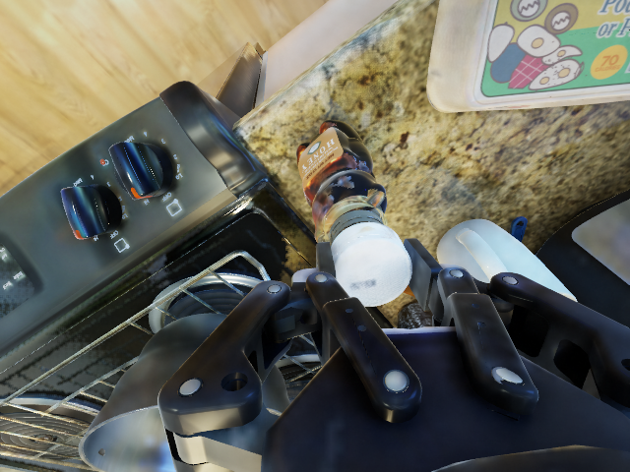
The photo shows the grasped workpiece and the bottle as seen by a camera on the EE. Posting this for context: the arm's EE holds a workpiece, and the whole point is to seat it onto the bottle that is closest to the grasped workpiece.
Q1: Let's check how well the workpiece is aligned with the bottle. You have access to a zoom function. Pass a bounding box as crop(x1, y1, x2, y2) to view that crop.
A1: crop(320, 180, 470, 330)
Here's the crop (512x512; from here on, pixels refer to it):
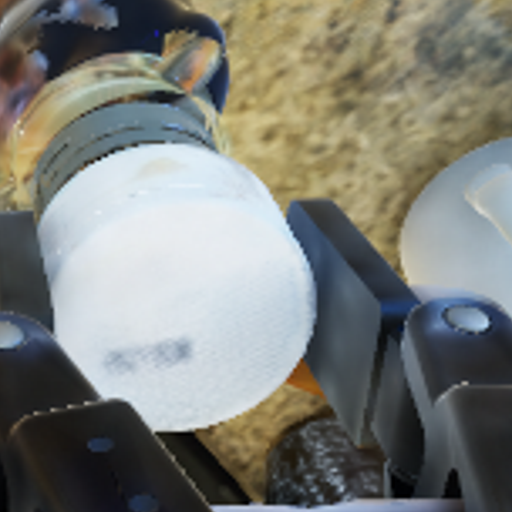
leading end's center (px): (157, 260)
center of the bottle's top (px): (138, 218)
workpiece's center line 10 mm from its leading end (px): (168, 291)
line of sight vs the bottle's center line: 41°
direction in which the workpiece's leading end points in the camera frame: [-0.03, -0.42, 0.91]
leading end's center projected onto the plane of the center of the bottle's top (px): (137, 205)
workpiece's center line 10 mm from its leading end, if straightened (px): (172, 303)
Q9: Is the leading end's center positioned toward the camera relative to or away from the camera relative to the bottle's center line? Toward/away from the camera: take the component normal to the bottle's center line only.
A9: toward
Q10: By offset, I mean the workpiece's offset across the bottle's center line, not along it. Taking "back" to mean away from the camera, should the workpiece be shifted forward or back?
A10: back
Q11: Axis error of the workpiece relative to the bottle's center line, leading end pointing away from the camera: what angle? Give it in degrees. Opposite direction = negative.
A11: 14
